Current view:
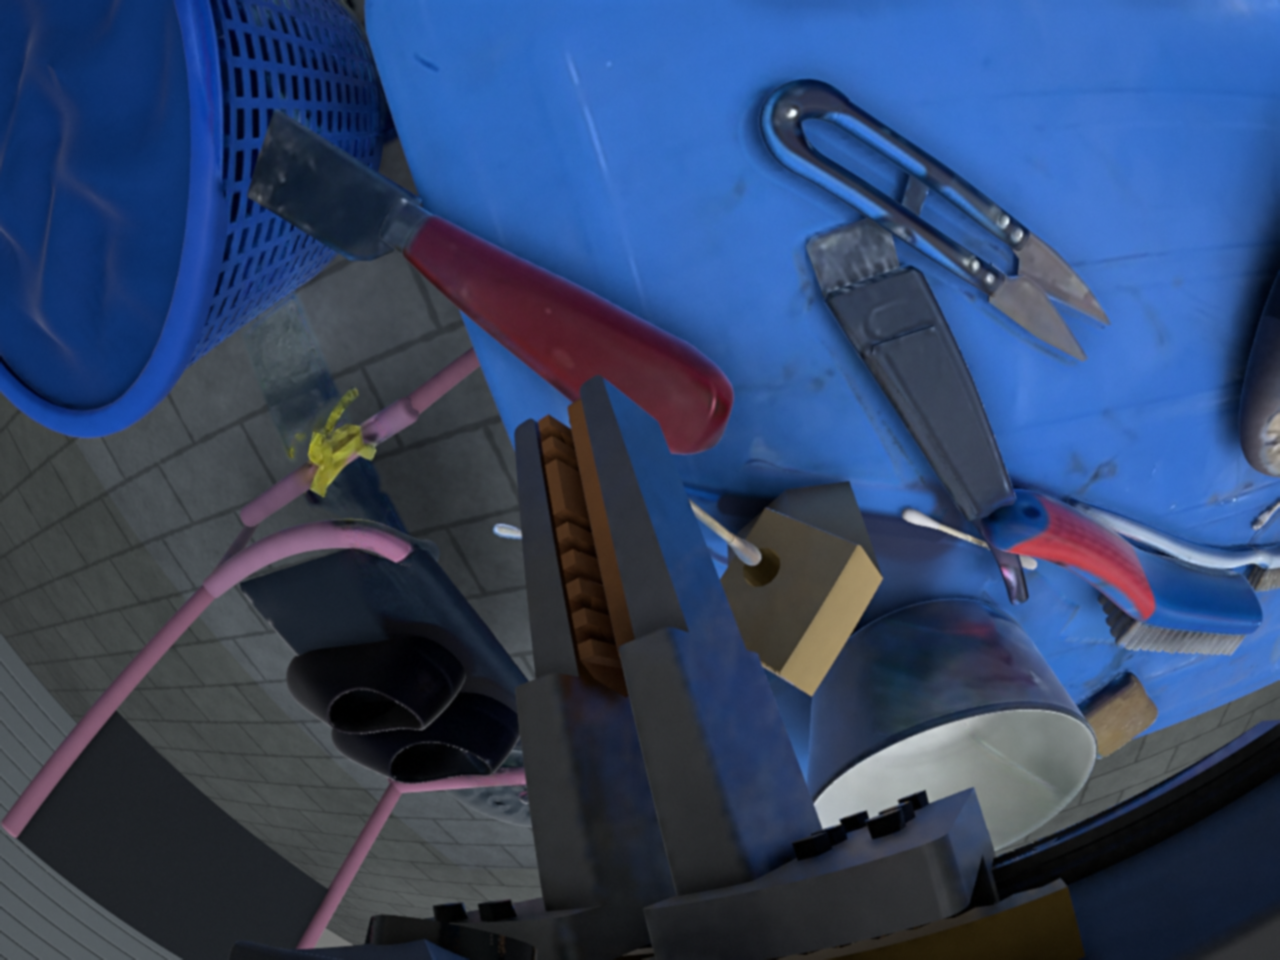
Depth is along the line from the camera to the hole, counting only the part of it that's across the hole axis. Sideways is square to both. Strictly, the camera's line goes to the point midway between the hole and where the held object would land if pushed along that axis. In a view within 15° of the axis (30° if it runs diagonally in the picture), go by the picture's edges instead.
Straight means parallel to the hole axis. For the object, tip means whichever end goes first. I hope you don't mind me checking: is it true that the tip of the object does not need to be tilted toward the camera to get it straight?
No
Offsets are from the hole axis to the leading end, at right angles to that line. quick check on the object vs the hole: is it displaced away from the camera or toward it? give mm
toward the camera, 2.4 mm
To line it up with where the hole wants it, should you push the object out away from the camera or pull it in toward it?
Push out
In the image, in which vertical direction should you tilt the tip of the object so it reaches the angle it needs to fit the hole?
Down
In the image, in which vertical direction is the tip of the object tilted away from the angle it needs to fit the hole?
Up
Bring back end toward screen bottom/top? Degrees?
Toward screen top, 3°
